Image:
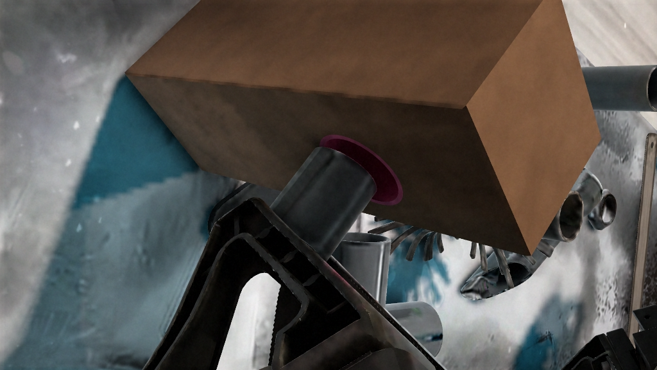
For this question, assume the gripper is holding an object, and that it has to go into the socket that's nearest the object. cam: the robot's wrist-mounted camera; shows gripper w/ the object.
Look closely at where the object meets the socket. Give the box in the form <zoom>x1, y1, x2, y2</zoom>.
<zoom>250, 90, 440, 280</zoom>
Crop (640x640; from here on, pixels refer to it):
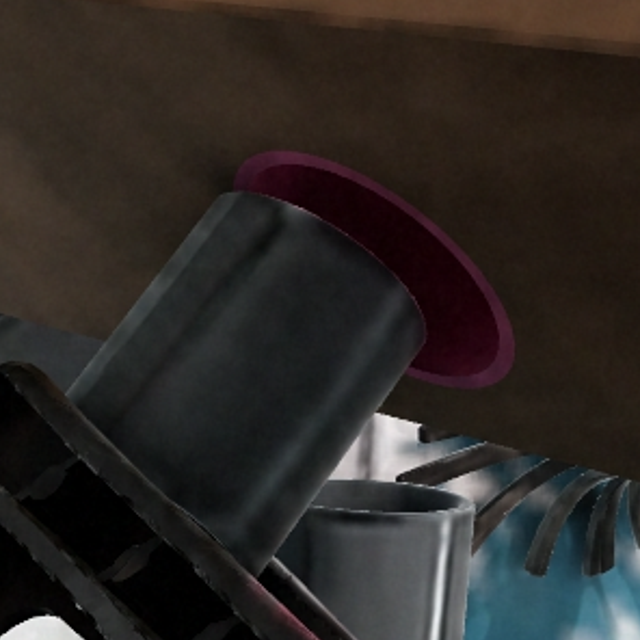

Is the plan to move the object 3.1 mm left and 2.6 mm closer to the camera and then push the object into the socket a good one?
No. That move goes the wrong way. Tilt the object's back end 4° closer to the camera, pivoting on its leading end. Move the object 3.1 mm right and 2.6 mm closer to the camera. Then guide it straight in.
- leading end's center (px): (323, 267)
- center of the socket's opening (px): (370, 273)
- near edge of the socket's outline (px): (415, 219)
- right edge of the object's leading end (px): (425, 342)
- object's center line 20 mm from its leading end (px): (170, 473)
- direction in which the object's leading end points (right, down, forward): [0.57, -0.76, 0.33]

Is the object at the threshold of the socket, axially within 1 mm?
yes
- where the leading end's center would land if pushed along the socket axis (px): (329, 260)
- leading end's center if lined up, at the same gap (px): (365, 280)
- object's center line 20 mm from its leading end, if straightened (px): (167, 464)
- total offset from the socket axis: 4.0 mm
